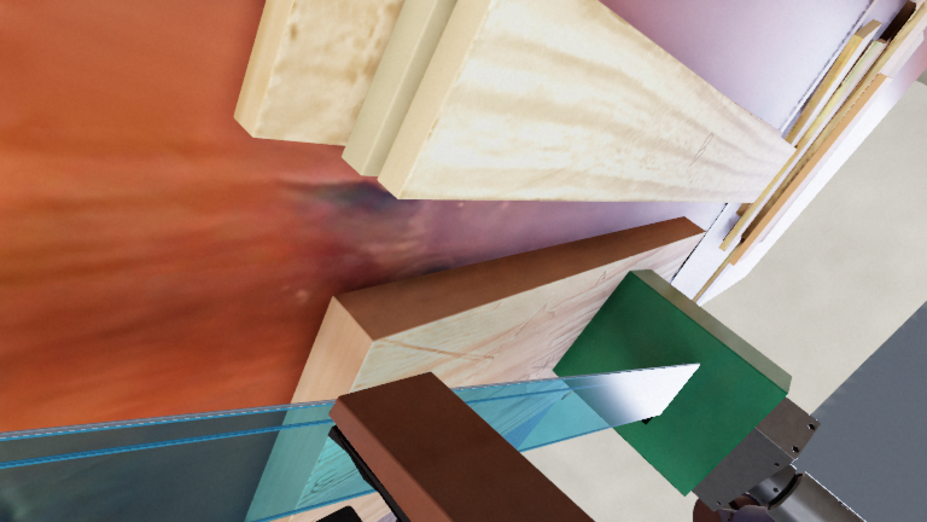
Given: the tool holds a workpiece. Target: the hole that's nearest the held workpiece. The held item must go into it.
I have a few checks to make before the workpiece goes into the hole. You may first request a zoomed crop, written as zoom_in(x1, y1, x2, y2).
zoom_in(570, 302, 790, 522)
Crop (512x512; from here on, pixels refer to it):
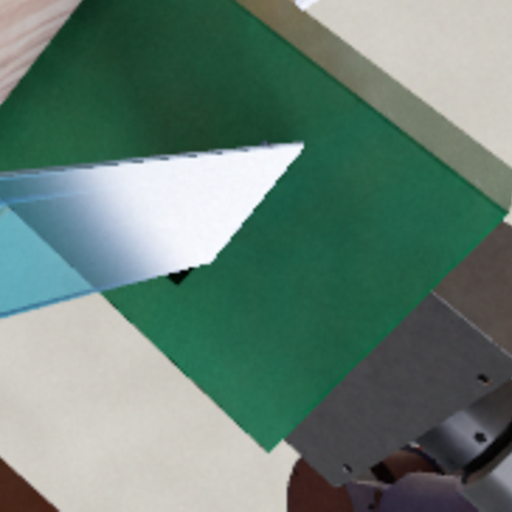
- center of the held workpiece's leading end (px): (255, 202)
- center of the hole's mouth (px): (220, 214)
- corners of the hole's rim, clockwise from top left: (265, 138), (291, 160), (177, 286), (153, 264)
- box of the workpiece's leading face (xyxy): [209, 142, 303, 260]
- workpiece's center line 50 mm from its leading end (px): (160, 221)
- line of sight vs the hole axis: 18.1°
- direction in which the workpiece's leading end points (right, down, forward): [0.65, 0.11, 0.75]
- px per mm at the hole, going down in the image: 4.6
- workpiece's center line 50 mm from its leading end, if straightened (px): (196, 257)

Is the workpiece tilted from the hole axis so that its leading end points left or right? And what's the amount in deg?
right, 7.5°

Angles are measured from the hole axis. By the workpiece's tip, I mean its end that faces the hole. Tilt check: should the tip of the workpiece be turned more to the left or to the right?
left

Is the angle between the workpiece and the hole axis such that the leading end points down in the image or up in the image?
down

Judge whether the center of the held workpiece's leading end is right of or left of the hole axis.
right

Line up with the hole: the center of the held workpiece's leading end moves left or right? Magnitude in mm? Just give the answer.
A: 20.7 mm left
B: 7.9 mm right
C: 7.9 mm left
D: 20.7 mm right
C

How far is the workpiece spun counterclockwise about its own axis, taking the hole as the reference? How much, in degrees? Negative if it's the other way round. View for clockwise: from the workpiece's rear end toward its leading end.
2.9

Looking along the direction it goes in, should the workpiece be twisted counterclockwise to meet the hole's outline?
No.

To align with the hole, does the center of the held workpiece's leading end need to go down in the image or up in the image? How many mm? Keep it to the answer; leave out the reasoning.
down, 4.0 mm

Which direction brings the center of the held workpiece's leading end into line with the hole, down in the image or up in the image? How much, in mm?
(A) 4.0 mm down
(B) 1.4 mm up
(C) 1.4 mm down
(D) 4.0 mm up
A
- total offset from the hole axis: 8.8 mm
